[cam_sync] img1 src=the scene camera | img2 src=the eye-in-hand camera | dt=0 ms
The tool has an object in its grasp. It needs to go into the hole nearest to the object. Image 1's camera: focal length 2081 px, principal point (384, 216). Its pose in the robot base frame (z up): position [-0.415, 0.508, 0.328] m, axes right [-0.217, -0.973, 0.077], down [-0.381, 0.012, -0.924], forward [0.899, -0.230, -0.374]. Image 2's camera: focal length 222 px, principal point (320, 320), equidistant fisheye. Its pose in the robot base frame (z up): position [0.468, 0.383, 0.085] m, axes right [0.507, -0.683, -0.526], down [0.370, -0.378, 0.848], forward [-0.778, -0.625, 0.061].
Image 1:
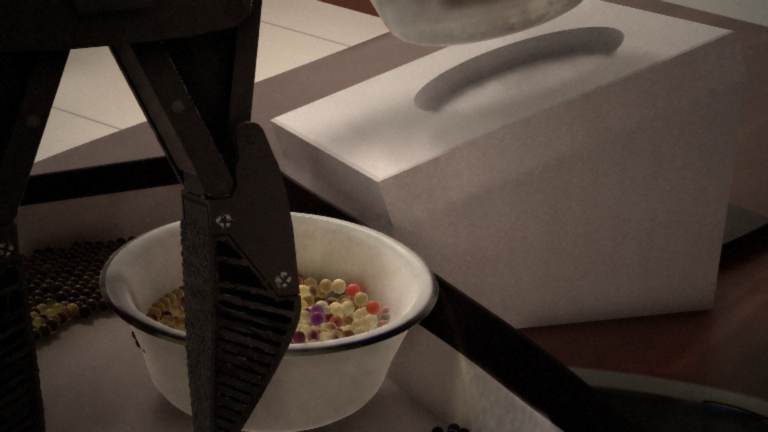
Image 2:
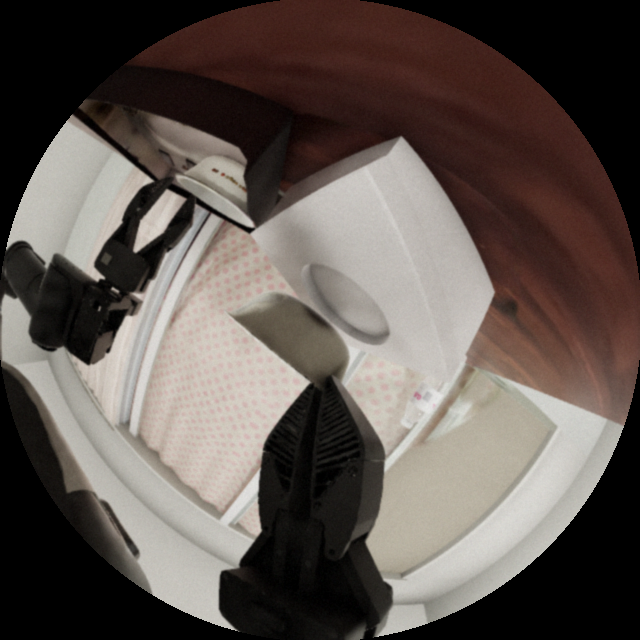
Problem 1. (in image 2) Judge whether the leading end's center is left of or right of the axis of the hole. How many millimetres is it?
left, 11 mm
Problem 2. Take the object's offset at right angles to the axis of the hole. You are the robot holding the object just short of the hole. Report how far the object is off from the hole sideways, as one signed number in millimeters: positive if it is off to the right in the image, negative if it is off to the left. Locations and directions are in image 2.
-11 mm
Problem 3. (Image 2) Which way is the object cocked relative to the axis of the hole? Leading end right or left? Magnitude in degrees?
left, 4 degrees
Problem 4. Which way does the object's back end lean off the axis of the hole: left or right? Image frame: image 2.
right
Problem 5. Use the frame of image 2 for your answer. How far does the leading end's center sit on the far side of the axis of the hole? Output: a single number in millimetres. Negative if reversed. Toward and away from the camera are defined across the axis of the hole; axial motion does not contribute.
7
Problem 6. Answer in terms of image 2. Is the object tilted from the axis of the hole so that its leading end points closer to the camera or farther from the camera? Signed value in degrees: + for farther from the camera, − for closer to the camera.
-2
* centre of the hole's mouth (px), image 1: (517, 67)
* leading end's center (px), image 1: (498, 26)
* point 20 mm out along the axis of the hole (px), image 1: (502, 21)
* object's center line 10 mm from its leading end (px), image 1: (492, 1)
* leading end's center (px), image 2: (313, 319)
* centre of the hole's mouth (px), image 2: (342, 307)
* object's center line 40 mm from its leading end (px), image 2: (280, 359)
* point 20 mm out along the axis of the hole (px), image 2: (326, 326)
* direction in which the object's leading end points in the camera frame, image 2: [0.61, -0.75, 0.26]
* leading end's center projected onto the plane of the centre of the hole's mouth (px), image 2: (330, 301)
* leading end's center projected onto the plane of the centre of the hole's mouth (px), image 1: (514, 76)
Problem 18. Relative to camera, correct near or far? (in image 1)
Far
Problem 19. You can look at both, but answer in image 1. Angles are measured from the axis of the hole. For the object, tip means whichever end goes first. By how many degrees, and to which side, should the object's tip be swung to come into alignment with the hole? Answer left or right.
4 degrees, right
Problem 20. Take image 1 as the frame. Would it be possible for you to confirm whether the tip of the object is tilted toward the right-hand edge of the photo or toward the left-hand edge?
It is tilted toward the left-hand edge.
